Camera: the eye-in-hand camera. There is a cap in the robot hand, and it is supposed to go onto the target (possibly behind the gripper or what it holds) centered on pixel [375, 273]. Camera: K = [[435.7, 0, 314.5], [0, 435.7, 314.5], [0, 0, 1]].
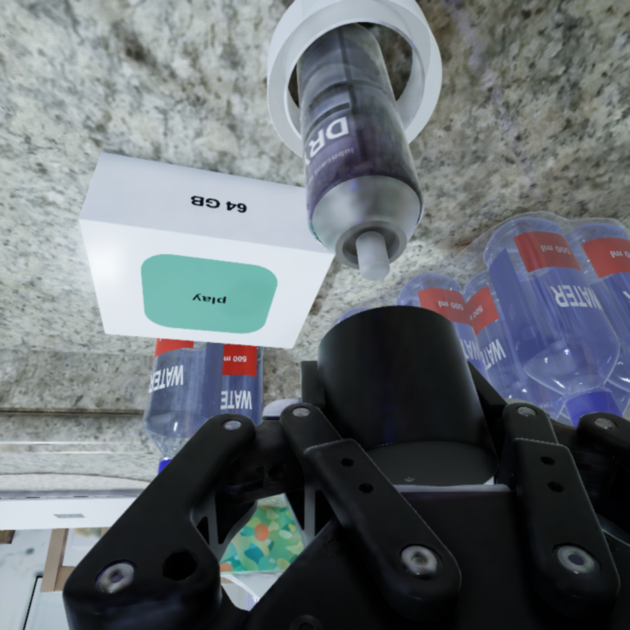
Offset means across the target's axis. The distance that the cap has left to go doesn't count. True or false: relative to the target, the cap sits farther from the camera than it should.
True
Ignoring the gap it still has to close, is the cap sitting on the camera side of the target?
No
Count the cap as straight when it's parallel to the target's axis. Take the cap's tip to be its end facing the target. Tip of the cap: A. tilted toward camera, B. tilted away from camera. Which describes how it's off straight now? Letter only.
B
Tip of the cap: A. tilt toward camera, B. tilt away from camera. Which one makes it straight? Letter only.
A
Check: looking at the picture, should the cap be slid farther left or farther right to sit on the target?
Farther right
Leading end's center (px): (387, 352)
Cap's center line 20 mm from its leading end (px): (395, 400)
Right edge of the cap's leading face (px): (458, 340)
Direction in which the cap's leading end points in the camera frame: [-0.04, -0.75, 0.66]
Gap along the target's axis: 33.2 mm
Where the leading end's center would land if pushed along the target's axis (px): (374, 280)
